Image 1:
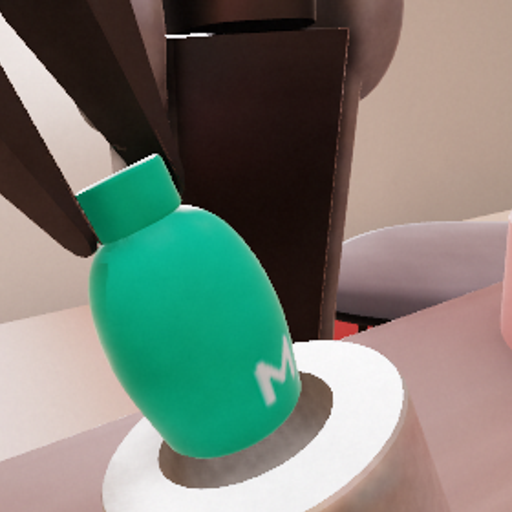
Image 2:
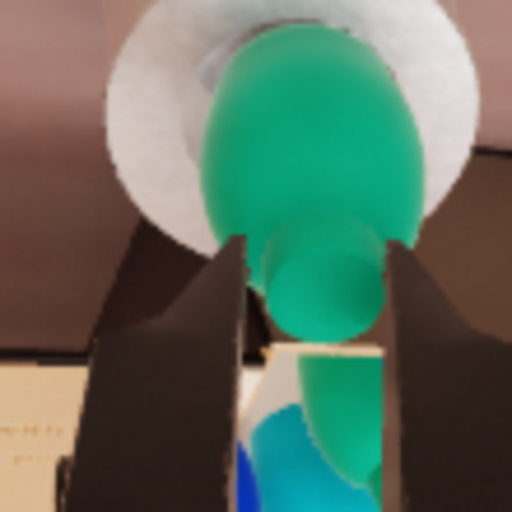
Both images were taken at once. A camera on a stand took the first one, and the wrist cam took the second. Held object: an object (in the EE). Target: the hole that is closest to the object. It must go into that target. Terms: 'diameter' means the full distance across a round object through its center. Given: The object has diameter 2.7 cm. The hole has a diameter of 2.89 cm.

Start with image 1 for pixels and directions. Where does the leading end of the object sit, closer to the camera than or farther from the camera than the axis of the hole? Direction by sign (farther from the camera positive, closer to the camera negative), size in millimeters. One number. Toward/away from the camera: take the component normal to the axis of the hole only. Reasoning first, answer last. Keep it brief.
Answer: Image 1: leading end at (234, 413), hole at (242, 422)
Image 2: leading end at (304, 99), hole at (292, 119)
Let g be the gap along the axis, d the offset away from image 1's camera, and s the offset to the right in image 1
s ≈ -0.4 mm
In image 1 it looks 1.8 mm out along the axis: 0.87 g + 0.49 d = 1.8
In image 2 it looks -2.3 mm out along the axis: 0.52 g - 0.66 d + 0.54 s = -2.3
Solving: g = 0.2 mm, d = 3.3 mm
So: 3.3
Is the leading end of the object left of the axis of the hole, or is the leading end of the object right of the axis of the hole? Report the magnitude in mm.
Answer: 0.4 mm left
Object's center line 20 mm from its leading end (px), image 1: (181, 306)
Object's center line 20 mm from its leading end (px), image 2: (314, 187)
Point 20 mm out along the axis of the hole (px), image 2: (304, 208)
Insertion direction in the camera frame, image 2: [-0.13, -0.43, 0.89]
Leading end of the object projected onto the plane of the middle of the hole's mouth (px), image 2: (304, 98)
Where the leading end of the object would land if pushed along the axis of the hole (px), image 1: (235, 414)
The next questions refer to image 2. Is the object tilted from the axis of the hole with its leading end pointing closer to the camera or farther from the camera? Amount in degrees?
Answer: 0°
